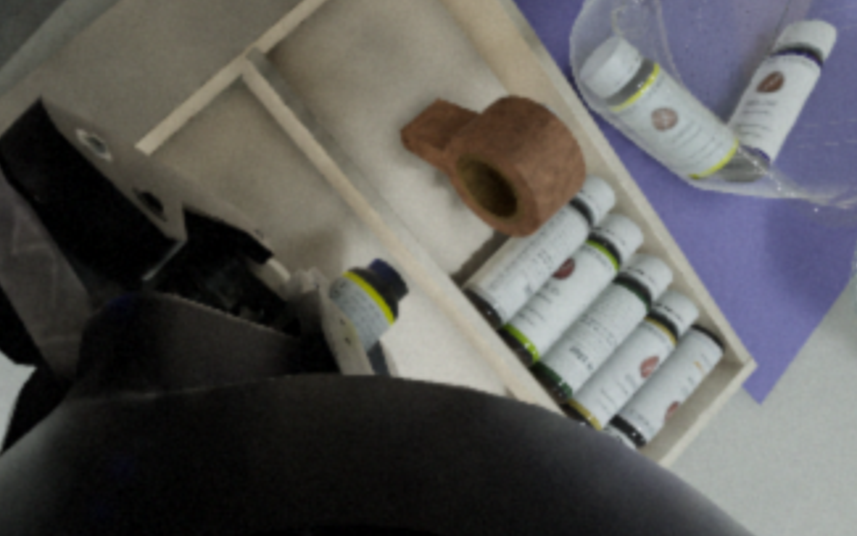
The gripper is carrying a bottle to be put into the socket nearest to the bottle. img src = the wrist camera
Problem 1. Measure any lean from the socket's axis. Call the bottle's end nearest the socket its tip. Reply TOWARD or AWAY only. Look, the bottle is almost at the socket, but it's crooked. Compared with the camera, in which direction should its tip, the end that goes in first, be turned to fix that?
TOWARD
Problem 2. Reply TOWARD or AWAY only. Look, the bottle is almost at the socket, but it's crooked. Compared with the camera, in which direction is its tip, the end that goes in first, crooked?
AWAY
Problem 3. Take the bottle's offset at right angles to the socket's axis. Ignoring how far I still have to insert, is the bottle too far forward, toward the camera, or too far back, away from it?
It's too far forward.
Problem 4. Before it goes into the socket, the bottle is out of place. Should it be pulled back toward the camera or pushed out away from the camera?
Pushed out
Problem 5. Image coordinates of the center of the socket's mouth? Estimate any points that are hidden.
(488, 189)
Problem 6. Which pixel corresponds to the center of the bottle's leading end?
(390, 276)
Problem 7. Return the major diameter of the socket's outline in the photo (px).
72 px
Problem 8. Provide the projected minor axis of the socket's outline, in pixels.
36 px
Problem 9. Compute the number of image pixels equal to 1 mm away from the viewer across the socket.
1.4
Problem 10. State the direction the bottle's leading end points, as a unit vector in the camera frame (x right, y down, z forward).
[0.71, -0.67, 0.22]
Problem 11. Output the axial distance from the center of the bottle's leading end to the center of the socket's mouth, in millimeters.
51.1 mm
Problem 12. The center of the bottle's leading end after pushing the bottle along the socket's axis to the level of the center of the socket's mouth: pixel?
(497, 180)
